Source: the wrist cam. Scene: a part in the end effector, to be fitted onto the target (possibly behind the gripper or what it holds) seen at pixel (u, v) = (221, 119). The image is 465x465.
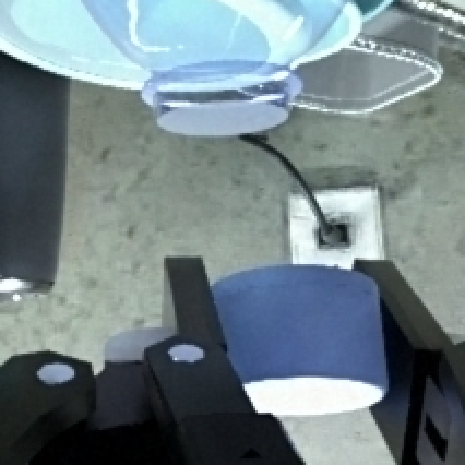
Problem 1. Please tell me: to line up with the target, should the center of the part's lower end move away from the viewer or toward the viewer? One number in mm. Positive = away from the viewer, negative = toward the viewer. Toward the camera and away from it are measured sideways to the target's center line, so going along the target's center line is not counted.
2.3
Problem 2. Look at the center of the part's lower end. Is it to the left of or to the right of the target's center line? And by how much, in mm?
Right, 10.6 mm
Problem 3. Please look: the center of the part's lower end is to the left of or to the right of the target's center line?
Right
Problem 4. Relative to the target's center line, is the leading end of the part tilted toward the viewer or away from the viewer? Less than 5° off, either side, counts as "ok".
Away
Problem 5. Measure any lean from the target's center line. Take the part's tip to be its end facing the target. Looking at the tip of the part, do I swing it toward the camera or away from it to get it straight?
Toward
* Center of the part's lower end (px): (289, 293)
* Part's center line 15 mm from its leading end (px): (296, 377)
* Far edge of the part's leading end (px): (288, 318)
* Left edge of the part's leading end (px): (204, 296)
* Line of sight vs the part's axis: 71°
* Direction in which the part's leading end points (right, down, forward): [0.02, -0.89, 0.45]
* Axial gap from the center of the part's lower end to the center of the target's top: 33.5 mm
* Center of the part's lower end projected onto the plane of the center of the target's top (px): (278, 113)
